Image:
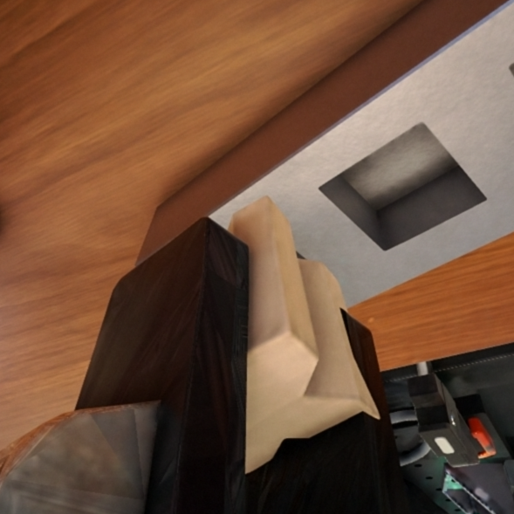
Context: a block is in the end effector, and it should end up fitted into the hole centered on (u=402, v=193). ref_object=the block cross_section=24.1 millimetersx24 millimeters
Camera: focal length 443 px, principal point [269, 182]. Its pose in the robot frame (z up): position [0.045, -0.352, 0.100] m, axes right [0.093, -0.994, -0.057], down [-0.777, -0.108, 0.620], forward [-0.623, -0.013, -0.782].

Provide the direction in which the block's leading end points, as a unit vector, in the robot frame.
[-0.09, 0.15, -0.99]

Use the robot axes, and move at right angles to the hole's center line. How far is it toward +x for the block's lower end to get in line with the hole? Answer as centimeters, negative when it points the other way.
0.0

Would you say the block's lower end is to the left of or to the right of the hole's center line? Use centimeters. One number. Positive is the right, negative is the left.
-3.1

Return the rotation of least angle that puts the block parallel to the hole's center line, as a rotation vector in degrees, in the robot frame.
[-8, -5, 0]

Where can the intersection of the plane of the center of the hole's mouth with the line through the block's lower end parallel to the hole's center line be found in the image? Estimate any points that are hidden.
[258, 176]

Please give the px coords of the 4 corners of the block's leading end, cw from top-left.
[143, 261], [268, 192], [339, 281], [228, 335]

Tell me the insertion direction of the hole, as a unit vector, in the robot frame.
[0.00, 0.00, -1.00]

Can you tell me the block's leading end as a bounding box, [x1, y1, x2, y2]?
[143, 192, 339, 335]

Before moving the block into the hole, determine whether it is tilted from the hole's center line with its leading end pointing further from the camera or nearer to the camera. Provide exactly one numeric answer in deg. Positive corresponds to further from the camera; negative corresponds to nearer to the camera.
3

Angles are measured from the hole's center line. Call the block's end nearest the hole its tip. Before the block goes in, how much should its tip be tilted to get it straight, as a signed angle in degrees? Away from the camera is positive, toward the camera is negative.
-3°

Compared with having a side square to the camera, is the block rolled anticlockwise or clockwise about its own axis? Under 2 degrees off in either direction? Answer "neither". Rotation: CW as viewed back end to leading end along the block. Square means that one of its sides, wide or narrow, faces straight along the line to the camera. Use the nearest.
anticlockwise

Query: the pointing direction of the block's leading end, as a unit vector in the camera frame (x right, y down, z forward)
[-0.10, -0.56, 0.82]

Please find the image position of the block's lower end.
[246, 272]

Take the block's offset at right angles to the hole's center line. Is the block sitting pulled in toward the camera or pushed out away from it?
Pulled in toward the camera, 8 mm.

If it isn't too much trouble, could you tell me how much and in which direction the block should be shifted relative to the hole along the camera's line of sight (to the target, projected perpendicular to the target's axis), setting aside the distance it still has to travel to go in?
8 mm away from the camera

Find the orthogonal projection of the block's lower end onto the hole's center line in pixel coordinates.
[429, 292]

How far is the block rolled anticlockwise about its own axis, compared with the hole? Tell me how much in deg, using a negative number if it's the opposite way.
-11

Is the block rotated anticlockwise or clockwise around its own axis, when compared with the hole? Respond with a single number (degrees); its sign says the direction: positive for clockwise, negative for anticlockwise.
11

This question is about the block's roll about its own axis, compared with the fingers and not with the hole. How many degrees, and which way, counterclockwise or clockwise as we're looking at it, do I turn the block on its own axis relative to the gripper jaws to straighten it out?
11 degrees counterclockwise

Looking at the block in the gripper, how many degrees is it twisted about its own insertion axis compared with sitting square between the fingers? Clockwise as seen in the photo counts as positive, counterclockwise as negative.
11°

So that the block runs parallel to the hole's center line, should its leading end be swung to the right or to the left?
right

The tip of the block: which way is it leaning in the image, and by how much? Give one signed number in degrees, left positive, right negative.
9°
